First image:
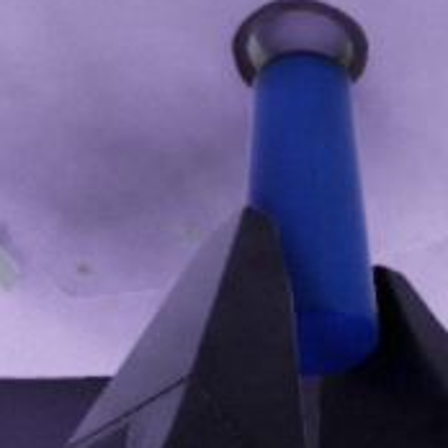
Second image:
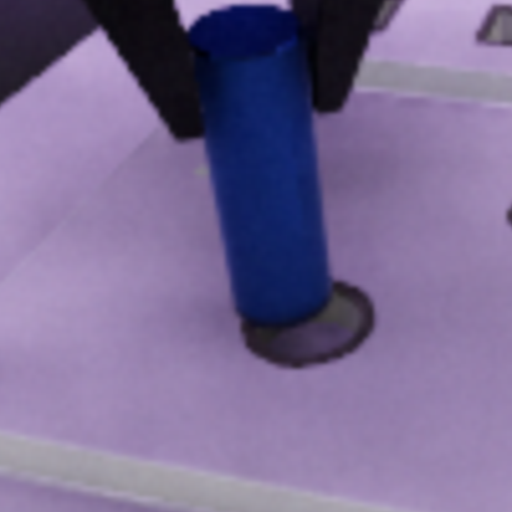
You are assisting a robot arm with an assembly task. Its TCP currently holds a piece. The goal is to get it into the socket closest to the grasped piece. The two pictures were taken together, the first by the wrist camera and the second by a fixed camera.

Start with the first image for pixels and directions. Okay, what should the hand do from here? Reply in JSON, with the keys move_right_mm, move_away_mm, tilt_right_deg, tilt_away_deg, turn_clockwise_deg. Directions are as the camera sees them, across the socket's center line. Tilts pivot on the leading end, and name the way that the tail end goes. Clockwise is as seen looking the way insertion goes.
{"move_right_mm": -0.6, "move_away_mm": -4.6, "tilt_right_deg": -2, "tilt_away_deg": 1, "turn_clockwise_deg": 0}
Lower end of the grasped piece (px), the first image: (302, 87)
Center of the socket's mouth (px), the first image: (300, 53)
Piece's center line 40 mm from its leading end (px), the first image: (306, 281)
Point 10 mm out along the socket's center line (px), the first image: (298, 92)
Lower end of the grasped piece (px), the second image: (283, 297)
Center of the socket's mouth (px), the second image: (308, 320)
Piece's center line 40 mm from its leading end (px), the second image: (252, 89)
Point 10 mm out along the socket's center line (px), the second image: (303, 272)
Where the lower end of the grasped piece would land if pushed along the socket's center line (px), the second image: (285, 311)
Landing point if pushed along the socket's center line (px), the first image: (303, 75)
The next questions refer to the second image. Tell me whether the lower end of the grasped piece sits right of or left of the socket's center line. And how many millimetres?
Left, 4 mm
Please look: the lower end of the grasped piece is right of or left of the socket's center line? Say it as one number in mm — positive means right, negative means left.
-4
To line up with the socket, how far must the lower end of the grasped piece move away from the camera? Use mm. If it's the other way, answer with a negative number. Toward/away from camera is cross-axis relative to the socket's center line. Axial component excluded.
-3
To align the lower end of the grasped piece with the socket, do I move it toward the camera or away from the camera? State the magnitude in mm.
Toward, 3 mm
